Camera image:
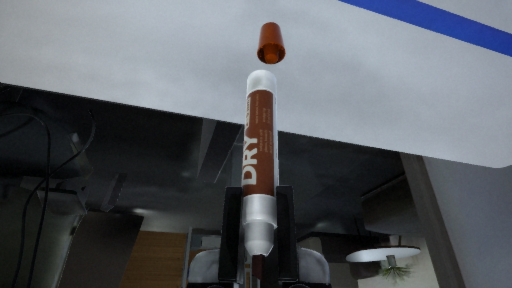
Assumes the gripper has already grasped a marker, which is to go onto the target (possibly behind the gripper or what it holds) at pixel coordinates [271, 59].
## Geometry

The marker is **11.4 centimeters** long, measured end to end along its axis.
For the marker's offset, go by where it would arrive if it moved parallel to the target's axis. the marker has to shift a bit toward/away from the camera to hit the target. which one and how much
away, 2.7 mm
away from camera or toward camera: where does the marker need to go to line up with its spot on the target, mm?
away from camera, 2.7 mm
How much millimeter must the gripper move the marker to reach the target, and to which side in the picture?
6.5 mm to the right
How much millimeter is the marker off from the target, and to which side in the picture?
6.5 mm to the left
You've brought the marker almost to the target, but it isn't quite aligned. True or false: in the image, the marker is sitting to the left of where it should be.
True
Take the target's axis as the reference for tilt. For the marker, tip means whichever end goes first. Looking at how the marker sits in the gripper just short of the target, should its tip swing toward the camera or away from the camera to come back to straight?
Its tip should swing 6° toward the camera.
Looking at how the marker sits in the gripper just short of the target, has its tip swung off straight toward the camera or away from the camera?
Its tip has swung 6° away from the camera.
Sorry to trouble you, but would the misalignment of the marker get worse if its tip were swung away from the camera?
Yes
